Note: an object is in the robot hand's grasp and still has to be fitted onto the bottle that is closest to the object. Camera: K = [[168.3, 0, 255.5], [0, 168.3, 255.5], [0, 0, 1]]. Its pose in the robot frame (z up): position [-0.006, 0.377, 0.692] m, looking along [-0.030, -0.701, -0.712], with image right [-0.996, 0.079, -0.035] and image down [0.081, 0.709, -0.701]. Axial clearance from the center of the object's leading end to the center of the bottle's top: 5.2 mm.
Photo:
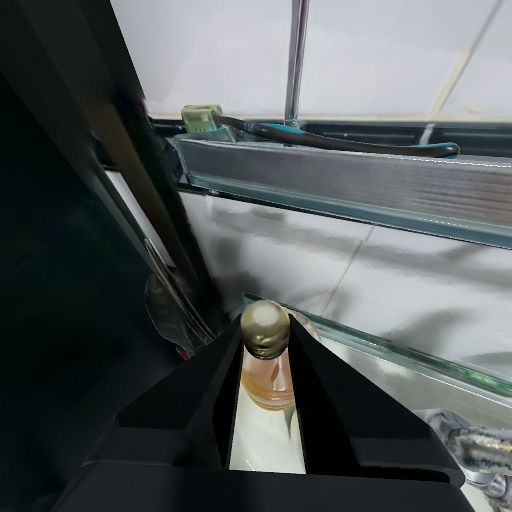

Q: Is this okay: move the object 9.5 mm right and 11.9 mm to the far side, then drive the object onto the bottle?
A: Yes. It's already straight, so go ahead.
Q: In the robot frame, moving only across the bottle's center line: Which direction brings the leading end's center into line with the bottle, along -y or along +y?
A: -y
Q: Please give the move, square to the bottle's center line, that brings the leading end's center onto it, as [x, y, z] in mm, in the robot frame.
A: [-12.2, -9.1, 0.0]
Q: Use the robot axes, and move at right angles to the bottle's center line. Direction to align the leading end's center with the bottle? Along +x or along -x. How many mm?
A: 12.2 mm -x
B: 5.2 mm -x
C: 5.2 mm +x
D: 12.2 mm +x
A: A
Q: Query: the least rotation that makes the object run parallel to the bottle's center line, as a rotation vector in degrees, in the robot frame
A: [-1, 0, 0]
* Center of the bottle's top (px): [281, 321]
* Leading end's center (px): [265, 334]
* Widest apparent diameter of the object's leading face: 48 px
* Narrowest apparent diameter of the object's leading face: 46 px
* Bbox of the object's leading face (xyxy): [242, 312, 288, 360]
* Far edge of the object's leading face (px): [268, 313]
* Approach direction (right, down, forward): [0.04, 0.70, 0.71]
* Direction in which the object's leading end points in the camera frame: [0.04, 0.71, 0.70]
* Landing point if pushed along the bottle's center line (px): [265, 337]
